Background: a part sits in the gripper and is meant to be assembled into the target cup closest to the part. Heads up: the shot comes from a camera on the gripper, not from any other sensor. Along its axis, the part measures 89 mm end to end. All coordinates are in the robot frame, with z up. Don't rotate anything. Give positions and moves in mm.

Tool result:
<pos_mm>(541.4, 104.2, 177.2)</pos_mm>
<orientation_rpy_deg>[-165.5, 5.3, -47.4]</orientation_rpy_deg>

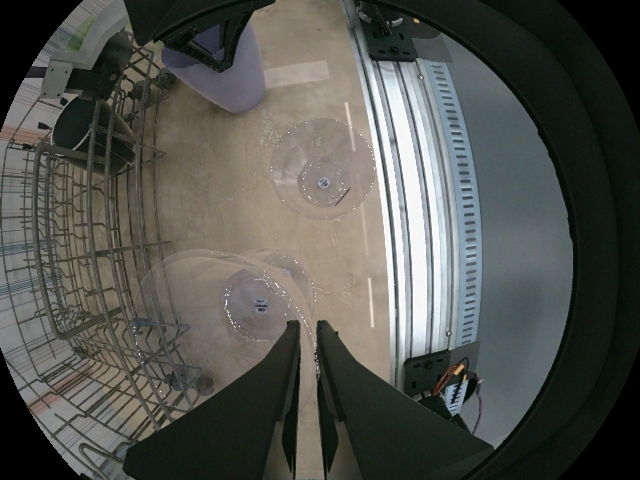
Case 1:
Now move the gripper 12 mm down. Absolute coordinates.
(541.4, 104.2, 165.2)
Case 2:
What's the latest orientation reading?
[-165.5, 5.3, -47.4]
